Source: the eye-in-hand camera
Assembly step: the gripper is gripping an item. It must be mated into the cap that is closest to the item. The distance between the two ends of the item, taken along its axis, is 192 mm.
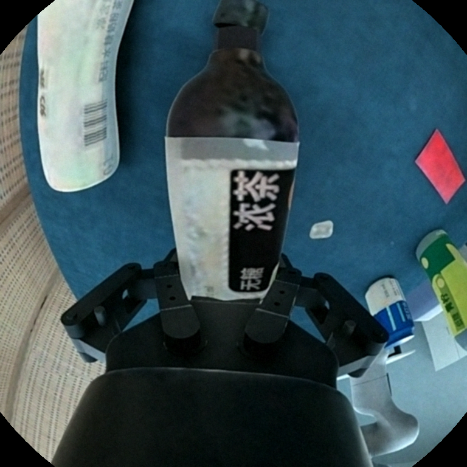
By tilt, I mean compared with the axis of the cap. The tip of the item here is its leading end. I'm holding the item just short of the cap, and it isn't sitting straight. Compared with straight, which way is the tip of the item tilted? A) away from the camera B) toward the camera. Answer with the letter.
A
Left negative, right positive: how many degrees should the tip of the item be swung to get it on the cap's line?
13°
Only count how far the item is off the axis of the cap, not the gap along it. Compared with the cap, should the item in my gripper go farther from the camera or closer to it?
It should go farther from the camera.
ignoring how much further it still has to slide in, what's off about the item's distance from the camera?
it's too close
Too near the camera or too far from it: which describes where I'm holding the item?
Too near the camera.
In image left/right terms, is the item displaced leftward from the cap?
No
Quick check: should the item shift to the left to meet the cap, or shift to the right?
It should shift to the left.
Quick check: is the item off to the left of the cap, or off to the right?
It's off to the right.
